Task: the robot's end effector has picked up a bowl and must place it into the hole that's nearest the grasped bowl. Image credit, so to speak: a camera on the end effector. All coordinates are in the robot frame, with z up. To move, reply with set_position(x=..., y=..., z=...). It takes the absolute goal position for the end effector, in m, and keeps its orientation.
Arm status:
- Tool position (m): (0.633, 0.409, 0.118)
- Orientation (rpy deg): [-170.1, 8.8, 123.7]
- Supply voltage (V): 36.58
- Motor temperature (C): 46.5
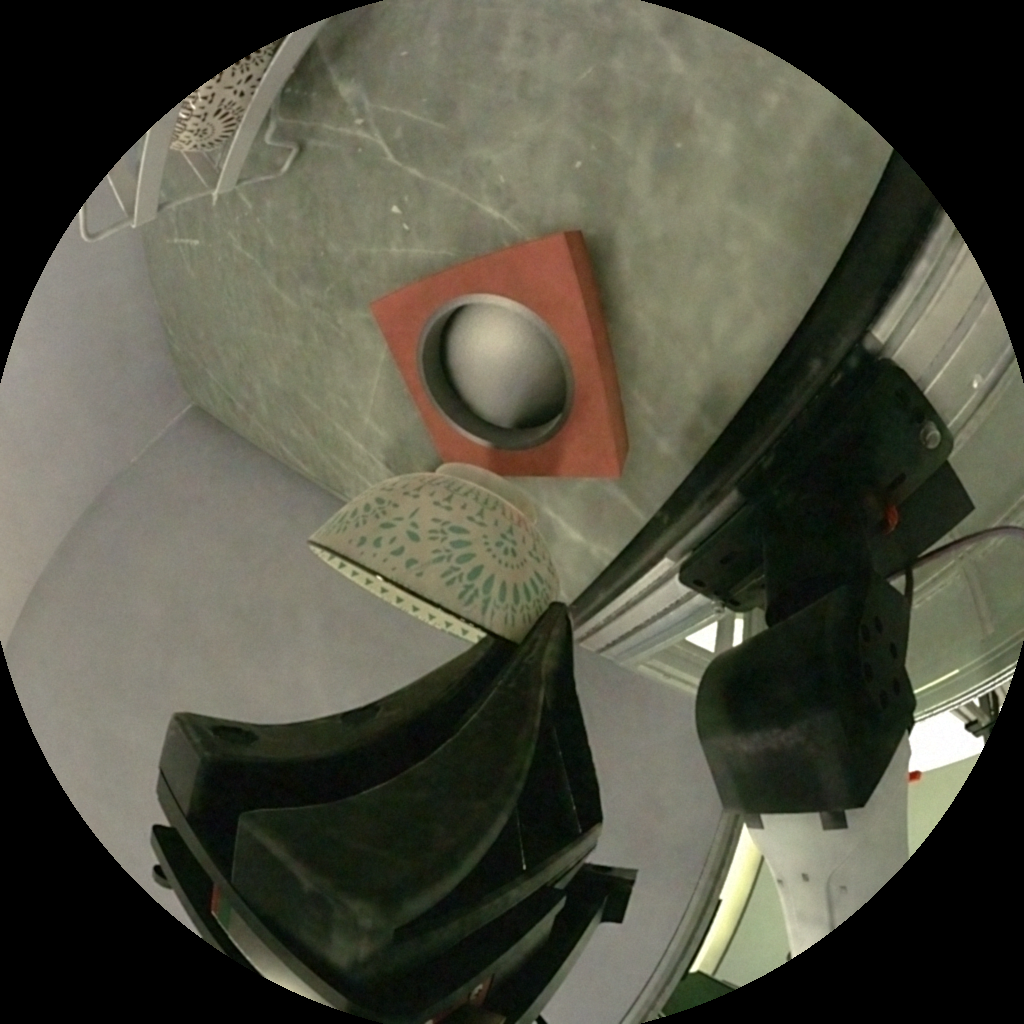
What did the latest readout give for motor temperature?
46.5 C

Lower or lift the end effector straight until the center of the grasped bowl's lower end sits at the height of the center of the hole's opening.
set_position(x=0.633, y=0.409, z=0.077)

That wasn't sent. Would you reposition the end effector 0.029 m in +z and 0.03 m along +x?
set_position(x=0.663, y=0.409, z=0.147)
